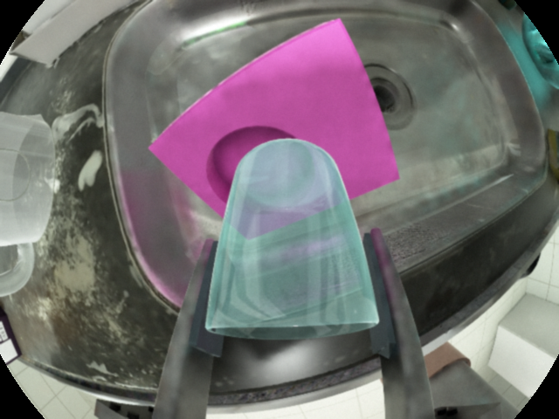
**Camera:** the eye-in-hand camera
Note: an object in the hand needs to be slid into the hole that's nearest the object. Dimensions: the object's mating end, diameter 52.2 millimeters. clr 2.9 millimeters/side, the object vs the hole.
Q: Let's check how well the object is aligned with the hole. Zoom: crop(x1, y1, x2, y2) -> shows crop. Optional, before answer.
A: crop(170, 60, 510, 400)
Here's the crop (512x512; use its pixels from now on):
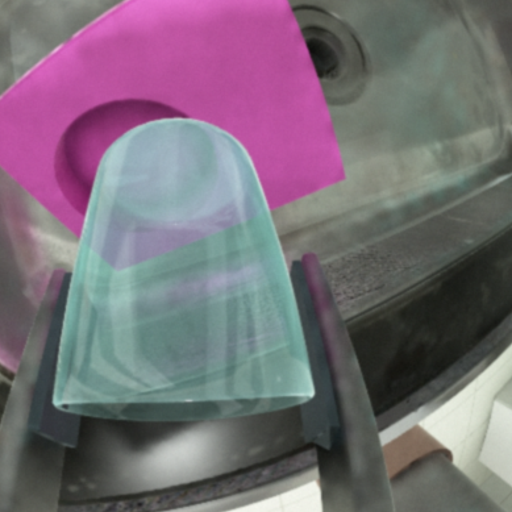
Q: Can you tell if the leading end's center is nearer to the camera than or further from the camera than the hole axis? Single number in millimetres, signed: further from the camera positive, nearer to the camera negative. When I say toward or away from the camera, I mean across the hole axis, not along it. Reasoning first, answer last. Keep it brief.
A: Leading end at (175, 178), hole at (135, 175)
Gap along the axis ≈ 6.2 mm
Pushed straight in, it lands at (175, 168)
Its miss has a component of 8.8 px nearer to the camera
Scale that way ≈ 2.33 px/mm
Offset = 8.8 / 2.33 = 3.8 mm
So: -3.8
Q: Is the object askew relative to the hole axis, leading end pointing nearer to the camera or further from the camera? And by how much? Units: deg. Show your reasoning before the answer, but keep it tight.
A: If it were straight, the object would be seen about 37° from end-on
It's seen about 45° from end-on
Its back end leans 45 - 37 = 8° further from the camera, so its leading end points nearer to the camera
So: 8° nearer
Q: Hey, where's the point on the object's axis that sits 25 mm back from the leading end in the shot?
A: (178, 241)
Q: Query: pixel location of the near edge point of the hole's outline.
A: (134, 98)
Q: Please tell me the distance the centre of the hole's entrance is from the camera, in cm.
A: 11.5 cm
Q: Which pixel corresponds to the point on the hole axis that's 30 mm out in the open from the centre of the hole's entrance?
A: (128, 239)
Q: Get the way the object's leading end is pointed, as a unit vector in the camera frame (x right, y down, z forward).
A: [-0.01, -0.79, 0.61]
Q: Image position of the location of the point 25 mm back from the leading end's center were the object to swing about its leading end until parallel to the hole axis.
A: (178, 234)
